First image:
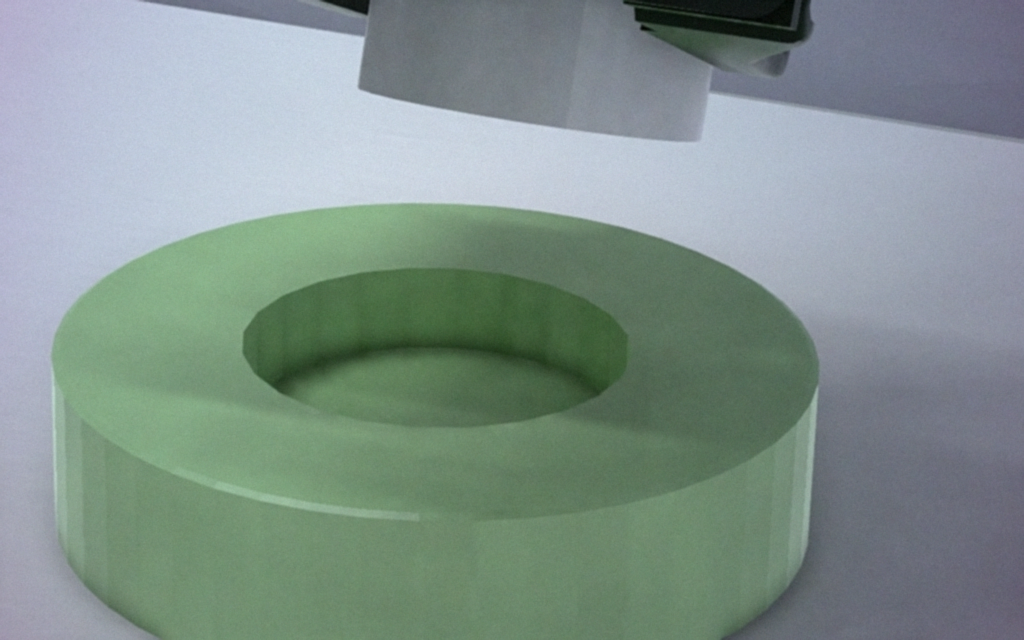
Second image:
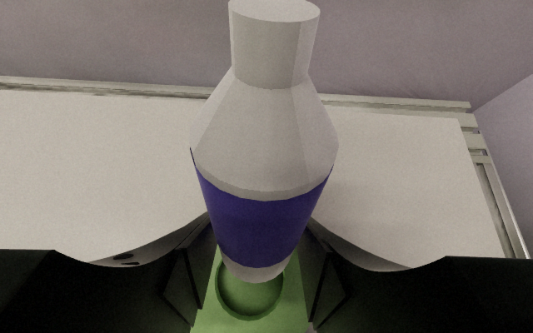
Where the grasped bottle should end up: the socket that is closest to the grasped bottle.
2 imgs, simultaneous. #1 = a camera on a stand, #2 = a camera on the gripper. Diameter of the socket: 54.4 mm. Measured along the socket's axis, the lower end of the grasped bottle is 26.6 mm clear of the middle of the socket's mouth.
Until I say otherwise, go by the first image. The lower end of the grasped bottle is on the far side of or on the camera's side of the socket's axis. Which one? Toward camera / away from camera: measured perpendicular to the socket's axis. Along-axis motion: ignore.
far side
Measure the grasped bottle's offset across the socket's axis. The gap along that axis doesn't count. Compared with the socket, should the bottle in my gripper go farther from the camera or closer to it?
It should go closer to the camera.
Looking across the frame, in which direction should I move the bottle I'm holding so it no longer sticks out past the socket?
To the left.
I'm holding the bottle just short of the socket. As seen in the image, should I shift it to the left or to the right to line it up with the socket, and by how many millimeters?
To the left, 12.2 mm
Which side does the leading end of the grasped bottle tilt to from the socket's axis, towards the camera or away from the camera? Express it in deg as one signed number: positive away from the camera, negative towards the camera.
-17.3
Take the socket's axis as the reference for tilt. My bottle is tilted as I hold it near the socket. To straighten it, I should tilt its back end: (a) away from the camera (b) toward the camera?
b
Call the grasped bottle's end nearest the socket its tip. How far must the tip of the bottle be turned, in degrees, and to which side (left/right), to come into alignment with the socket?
7.1 degrees, right
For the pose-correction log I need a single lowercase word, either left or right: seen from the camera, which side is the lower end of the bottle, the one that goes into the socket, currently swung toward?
left
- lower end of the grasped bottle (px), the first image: [528, 113]
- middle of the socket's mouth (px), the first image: [436, 344]
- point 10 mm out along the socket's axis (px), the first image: [438, 278]
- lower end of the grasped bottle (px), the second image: [256, 244]
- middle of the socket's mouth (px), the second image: [250, 279]
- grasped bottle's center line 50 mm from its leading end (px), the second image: [259, 209]
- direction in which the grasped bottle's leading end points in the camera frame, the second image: [-0.06, 0.64, 0.77]
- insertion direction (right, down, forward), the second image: [-0.04, 0.36, 0.93]
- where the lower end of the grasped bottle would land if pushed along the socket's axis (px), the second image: [256, 245]
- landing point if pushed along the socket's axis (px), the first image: [523, 284]
